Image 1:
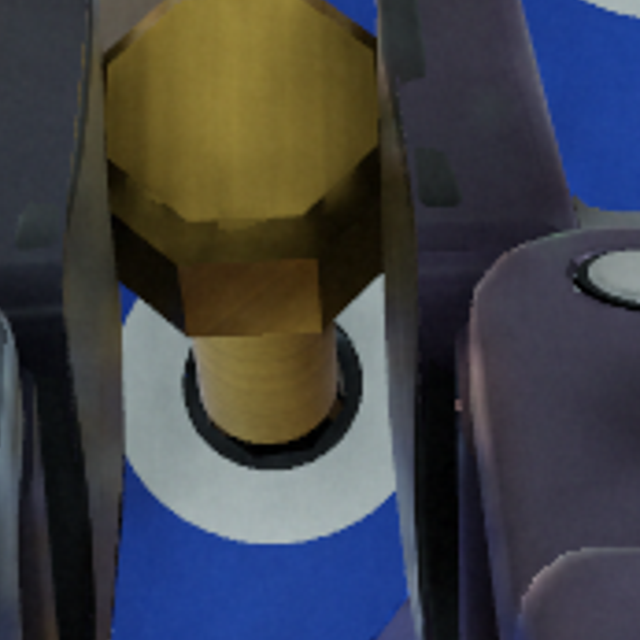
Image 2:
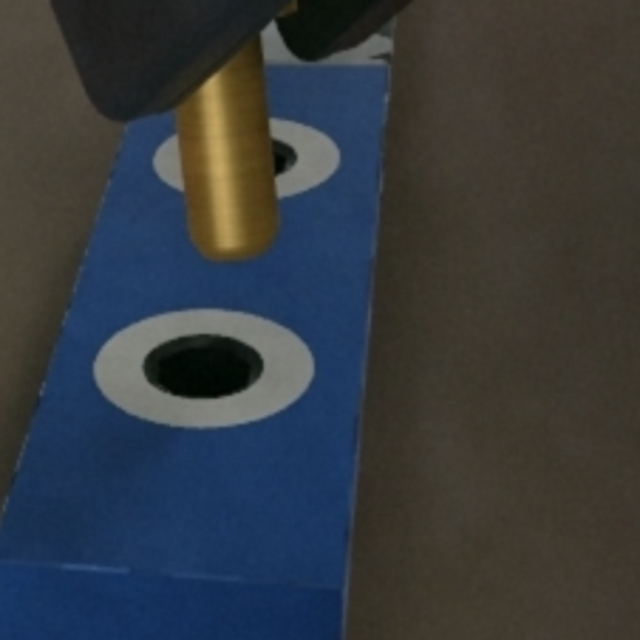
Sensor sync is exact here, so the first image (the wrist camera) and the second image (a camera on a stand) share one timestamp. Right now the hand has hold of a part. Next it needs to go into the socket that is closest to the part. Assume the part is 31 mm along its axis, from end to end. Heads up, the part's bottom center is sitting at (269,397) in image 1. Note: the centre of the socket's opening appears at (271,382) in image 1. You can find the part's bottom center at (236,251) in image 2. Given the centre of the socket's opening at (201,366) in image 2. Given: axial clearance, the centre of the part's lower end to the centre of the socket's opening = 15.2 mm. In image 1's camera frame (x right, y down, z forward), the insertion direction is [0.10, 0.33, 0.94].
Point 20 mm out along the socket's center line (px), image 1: (256,289)
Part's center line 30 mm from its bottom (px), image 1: (241,113)
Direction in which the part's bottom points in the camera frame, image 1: [0.10, 0.52, 0.85]
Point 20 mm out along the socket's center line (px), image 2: (202,183)
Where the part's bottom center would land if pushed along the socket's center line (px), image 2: (234,389)
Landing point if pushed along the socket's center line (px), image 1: (280,460)
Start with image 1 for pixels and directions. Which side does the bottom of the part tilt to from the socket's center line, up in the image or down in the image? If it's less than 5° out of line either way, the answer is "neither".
Down
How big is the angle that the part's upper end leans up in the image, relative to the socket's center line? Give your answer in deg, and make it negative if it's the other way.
12.3
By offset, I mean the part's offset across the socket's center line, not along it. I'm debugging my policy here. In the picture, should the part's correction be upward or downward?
Upward
